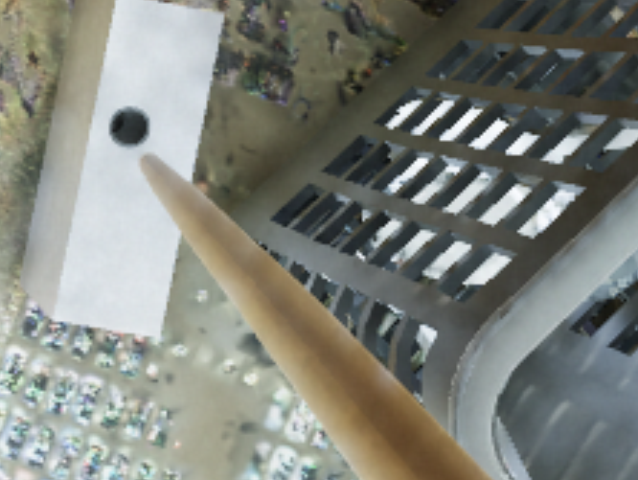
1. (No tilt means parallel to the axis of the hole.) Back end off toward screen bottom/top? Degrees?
Toward screen bottom, 3°
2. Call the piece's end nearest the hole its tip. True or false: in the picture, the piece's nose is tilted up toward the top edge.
True
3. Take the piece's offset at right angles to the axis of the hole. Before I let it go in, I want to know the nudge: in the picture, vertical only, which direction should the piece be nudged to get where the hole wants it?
Up
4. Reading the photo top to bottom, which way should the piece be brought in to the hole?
Toward the top
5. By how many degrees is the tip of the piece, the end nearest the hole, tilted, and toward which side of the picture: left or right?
4° to the right
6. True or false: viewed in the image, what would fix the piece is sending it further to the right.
True
